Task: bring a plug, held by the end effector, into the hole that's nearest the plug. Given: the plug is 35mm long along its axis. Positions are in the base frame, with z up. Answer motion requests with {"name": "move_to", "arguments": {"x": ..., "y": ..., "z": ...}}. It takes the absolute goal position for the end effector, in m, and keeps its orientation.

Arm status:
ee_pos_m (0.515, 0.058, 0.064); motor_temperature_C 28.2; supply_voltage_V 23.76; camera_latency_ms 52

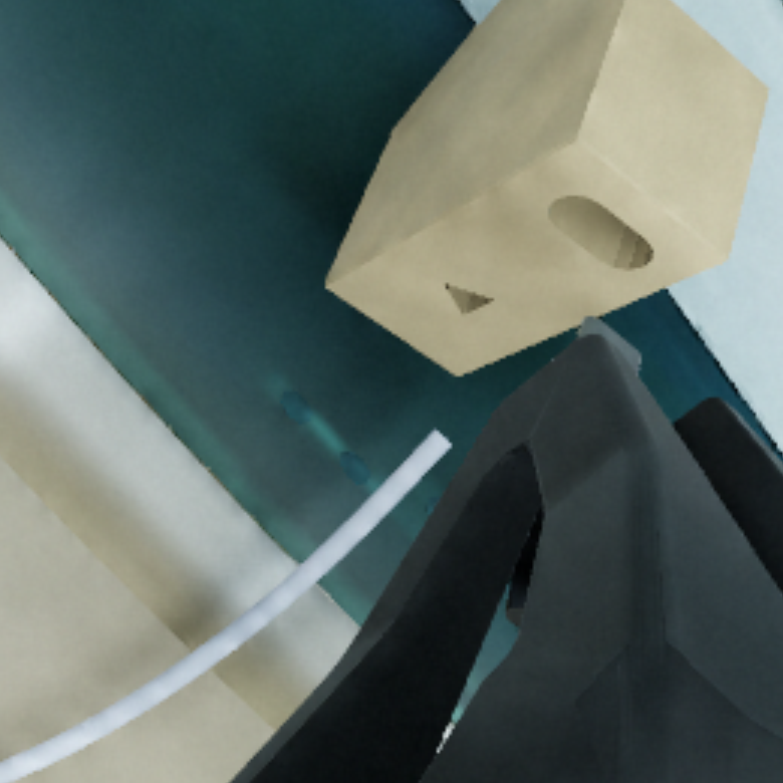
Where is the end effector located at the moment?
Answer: (0.515, 0.058, 0.064)

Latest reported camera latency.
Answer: 52 ms

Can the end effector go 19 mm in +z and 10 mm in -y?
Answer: {"name": "move_to", "arguments": {"x": 0.515, "y": 0.048, "z": 0.083}}
